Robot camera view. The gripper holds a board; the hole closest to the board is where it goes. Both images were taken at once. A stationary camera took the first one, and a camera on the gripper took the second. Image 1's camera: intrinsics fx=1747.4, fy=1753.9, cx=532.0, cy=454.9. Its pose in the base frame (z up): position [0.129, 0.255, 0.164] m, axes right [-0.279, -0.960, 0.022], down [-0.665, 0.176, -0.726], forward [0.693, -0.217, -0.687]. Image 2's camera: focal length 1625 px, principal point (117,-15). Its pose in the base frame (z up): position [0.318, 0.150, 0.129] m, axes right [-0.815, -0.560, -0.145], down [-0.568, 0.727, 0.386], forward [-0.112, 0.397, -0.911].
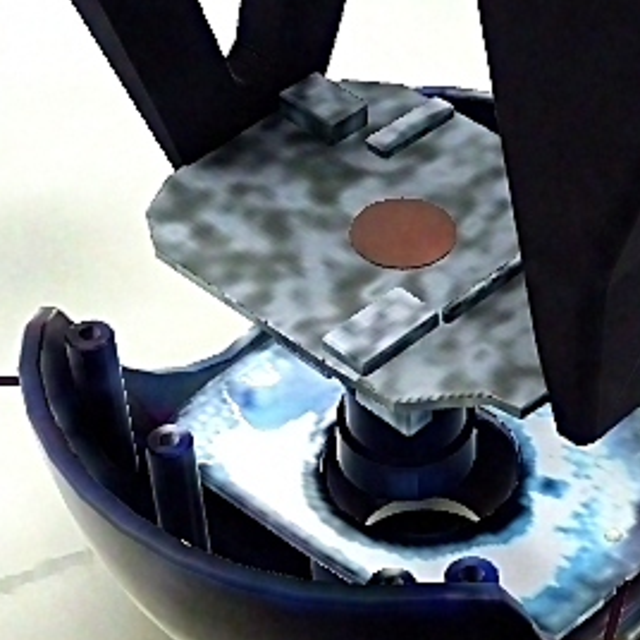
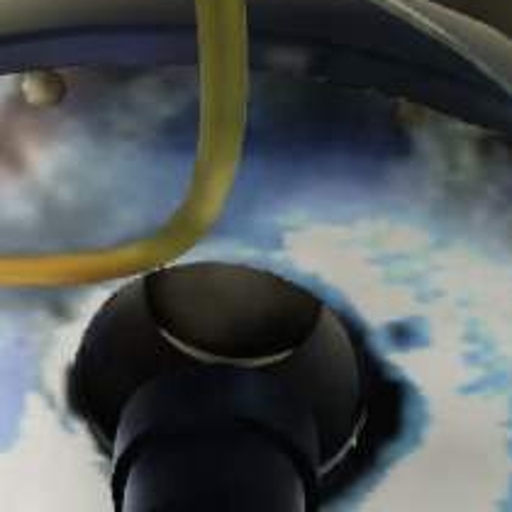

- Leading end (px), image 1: (406,452)
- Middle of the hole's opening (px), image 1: (420,460)
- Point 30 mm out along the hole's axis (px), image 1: (414,258)
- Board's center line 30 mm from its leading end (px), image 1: (403,258)
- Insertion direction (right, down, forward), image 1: [-0.02, 0.73, 0.69]
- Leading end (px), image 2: (217,438)
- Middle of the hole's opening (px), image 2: (219,387)
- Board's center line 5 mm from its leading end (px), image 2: (215,482)
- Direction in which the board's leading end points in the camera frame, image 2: [0.09, -0.43, 0.90]
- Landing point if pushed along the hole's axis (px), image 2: (220,413)
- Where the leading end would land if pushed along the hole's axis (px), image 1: (407,472)

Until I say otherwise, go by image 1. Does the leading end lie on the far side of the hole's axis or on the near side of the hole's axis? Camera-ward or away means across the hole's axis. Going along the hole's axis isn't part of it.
Near side

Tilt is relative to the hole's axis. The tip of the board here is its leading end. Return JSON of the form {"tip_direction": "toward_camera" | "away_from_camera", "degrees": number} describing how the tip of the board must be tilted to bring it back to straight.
{"tip_direction": "toward_camera", "degrees": 4}

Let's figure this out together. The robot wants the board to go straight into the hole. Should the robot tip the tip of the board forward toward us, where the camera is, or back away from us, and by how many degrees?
Forward toward us, 4 degrees.

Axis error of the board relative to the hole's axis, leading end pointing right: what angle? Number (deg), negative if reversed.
-1

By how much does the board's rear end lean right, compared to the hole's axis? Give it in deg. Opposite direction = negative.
+1

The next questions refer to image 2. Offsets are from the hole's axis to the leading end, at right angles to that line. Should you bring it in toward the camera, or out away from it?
In toward the camera
